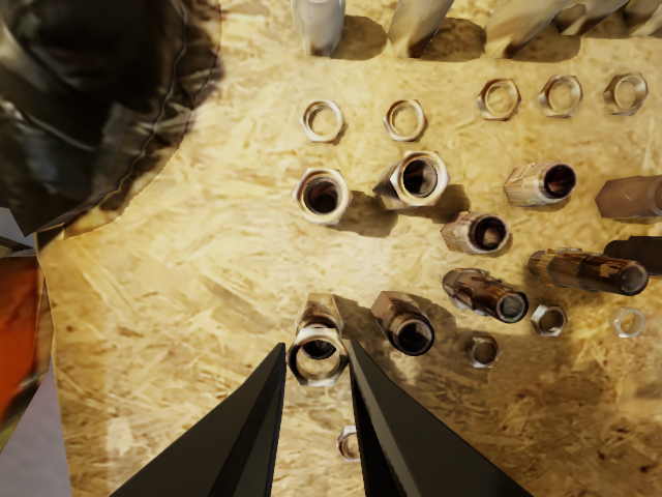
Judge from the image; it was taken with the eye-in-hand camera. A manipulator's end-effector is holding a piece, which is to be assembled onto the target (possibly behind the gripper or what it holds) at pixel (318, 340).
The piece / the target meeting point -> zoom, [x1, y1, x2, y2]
[270, 290, 380, 400]
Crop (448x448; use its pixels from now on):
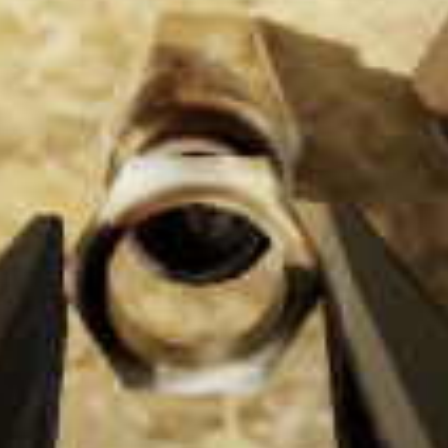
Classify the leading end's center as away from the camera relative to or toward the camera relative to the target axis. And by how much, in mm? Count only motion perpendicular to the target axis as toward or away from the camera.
Toward, 1.6 mm
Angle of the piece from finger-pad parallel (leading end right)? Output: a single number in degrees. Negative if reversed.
0
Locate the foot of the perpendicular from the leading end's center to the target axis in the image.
(197, 279)
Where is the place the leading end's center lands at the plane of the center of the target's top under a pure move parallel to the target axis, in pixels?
(198, 195)
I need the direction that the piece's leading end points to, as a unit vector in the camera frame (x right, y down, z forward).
[-0.05, -0.14, 0.99]
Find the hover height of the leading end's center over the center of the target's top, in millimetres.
16.4 mm
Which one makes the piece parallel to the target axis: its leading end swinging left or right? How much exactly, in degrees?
Right, 1°
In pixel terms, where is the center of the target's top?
(199, 207)
